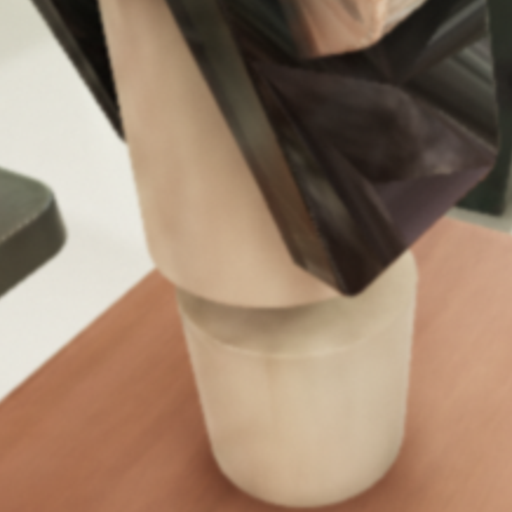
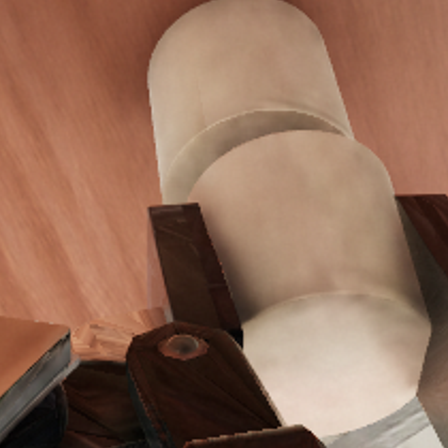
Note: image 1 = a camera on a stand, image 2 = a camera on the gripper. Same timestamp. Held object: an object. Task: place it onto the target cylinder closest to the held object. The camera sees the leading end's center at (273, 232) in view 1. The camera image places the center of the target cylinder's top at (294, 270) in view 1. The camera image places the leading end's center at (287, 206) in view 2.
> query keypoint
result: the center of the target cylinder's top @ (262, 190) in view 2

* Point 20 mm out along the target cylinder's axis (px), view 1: (279, 107)
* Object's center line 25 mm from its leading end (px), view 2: (319, 344)
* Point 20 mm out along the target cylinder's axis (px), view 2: (286, 288)
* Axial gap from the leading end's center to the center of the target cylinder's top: 0.43 cm
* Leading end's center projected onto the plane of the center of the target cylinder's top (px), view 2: (282, 186)
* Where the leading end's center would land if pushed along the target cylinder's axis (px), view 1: (276, 262)

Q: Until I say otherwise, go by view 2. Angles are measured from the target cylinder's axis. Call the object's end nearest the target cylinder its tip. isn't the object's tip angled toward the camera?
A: yes

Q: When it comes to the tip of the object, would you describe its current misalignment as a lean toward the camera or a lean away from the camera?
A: Toward

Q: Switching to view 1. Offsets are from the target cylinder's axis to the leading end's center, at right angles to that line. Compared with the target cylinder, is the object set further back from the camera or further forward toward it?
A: Further back

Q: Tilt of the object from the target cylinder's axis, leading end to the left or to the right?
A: Left

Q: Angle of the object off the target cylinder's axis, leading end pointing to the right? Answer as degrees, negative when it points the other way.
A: -2.9
